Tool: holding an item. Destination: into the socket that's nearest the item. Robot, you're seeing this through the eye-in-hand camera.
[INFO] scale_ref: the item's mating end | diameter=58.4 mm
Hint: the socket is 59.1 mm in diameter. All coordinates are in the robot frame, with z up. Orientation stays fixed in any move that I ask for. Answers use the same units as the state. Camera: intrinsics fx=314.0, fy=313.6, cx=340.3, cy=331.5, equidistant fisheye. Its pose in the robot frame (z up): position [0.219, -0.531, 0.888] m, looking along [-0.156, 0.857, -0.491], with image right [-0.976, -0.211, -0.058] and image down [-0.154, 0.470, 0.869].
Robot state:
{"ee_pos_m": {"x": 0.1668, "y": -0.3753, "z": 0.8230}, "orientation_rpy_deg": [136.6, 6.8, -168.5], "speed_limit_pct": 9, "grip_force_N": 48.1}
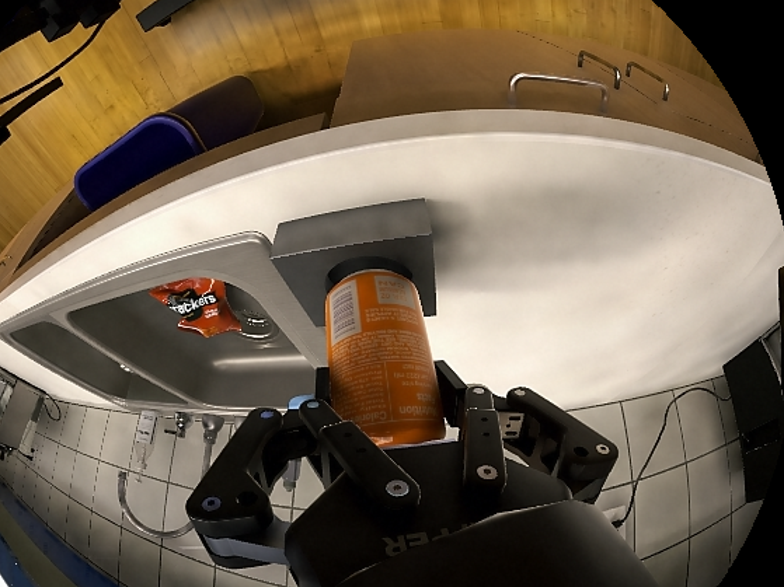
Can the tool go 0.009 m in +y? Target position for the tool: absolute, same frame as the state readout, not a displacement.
{"x": 0.1668, "y": -0.3663, "z": 0.8230}
